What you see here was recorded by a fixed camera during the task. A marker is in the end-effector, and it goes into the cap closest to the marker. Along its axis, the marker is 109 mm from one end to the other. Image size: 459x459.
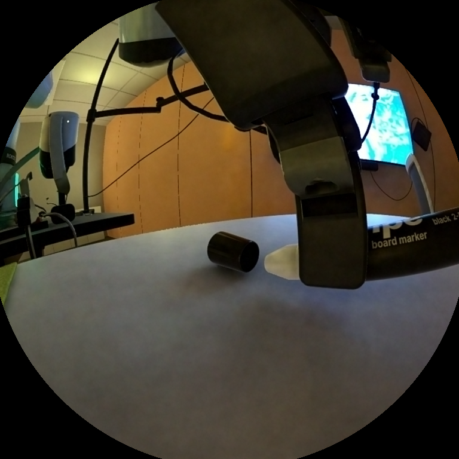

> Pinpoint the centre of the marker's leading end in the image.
(269, 263)
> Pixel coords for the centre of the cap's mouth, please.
(250, 257)
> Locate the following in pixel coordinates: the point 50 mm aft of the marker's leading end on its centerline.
(388, 251)
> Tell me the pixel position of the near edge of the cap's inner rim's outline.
(241, 254)
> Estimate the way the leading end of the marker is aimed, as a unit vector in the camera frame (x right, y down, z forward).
[-0.70, 0.16, 0.69]
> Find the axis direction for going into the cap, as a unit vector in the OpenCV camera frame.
[-0.70, -0.14, 0.70]
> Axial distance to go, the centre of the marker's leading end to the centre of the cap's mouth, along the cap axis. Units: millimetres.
12.4 mm
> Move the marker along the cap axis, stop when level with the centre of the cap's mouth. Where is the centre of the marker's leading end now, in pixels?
(247, 256)
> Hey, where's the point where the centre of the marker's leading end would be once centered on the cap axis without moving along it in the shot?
(271, 263)
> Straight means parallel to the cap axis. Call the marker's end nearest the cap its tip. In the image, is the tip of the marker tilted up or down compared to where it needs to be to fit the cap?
down
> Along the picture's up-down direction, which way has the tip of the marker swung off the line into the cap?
Downward
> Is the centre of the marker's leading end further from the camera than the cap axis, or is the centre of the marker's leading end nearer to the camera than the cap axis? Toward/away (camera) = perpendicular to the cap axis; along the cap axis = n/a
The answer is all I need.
nearer
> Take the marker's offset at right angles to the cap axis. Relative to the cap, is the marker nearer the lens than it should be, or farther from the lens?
Nearer
